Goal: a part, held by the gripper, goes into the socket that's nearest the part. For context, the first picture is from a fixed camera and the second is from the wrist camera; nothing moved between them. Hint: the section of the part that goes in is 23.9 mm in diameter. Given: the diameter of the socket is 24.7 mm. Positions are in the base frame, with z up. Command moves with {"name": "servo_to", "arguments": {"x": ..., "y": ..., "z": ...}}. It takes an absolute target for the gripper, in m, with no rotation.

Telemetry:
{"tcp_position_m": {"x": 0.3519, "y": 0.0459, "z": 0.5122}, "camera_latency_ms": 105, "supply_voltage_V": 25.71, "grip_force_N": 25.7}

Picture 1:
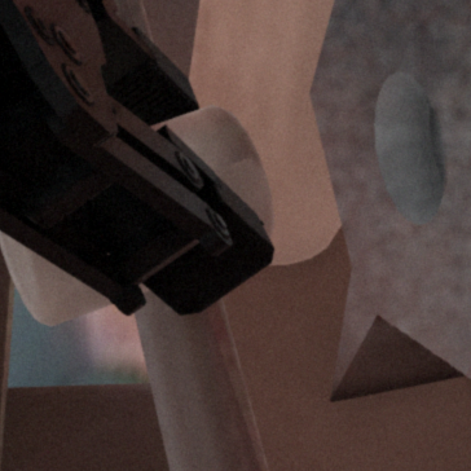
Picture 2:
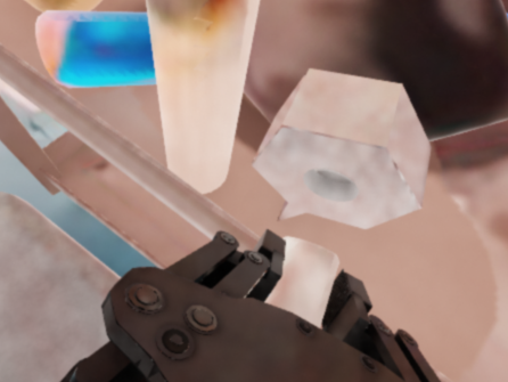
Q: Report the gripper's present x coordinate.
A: 0.3519 m

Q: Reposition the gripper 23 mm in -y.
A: {"name": "servo_to", "arguments": {"x": 0.3519, "y": 0.0229, "z": 0.5122}}
